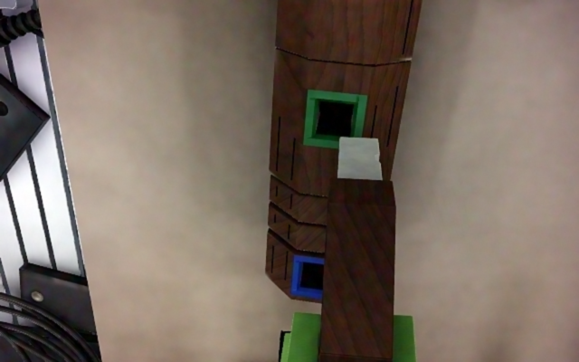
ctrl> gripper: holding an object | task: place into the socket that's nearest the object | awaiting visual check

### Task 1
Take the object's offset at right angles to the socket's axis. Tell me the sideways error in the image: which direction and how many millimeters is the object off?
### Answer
Right, 8.7 mm

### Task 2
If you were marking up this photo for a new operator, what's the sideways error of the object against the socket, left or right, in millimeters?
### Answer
Right, 8.7 mm

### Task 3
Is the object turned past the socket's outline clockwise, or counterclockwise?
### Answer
counterclockwise

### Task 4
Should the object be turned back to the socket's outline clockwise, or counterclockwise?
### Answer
clockwise

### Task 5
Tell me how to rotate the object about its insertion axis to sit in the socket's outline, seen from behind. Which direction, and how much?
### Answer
Clockwise, 4 degrees

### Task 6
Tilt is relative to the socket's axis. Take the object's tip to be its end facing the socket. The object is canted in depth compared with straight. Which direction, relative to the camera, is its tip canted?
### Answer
Toward the camera

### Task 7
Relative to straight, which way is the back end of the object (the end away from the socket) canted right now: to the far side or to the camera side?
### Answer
Far side

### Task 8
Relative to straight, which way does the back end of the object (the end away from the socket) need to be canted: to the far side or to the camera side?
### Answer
Camera side

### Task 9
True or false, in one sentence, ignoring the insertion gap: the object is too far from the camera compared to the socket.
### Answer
True, it is too far from the camera.
